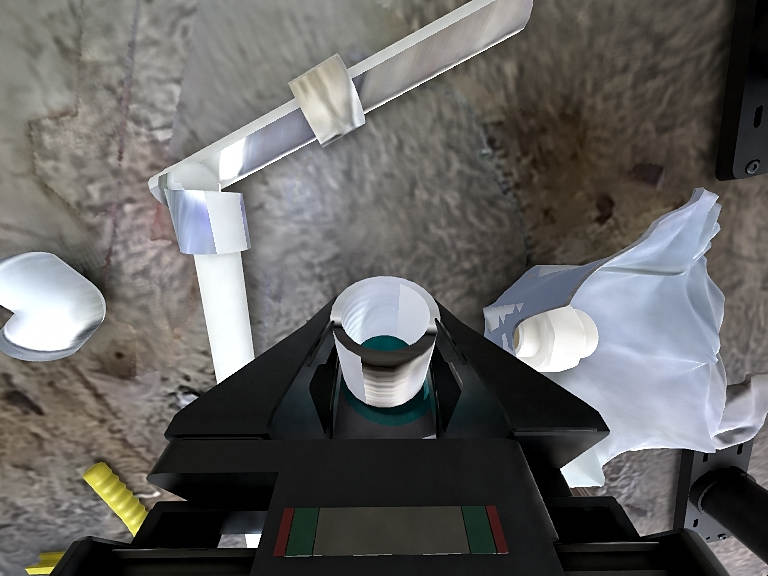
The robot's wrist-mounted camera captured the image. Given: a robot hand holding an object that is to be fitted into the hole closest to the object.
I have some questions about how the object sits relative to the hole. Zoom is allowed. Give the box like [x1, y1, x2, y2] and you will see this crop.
[280, 270, 470, 460]
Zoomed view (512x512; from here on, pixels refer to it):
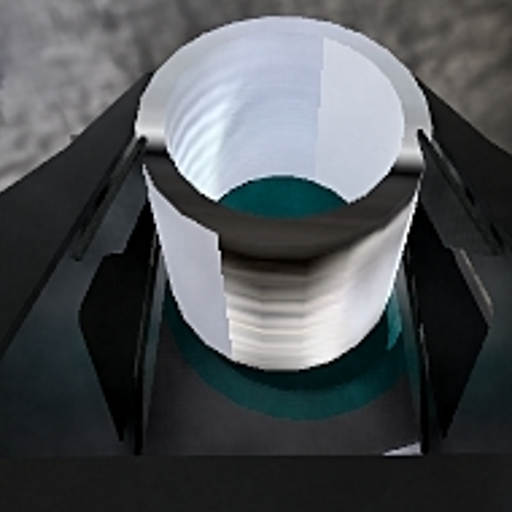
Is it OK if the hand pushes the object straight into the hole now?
No. Swing the object's tail end 3 degrees right, pivoting on its leading end. Move the object 3.6 mm right. Then guide it straight in.
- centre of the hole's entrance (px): (297, 268)
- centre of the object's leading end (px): (281, 252)
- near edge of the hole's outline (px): (280, 390)
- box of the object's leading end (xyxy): [168, 160, 394, 370]
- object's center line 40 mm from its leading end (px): (283, 120)
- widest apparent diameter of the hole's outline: 230 px
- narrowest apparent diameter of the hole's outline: 215 px
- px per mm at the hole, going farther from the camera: 4.6
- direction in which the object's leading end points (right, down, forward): [-0.01, 0.72, 0.69]
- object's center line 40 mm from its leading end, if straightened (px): (298, 123)
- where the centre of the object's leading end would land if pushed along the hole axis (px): (279, 267)
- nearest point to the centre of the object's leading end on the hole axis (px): (300, 253)
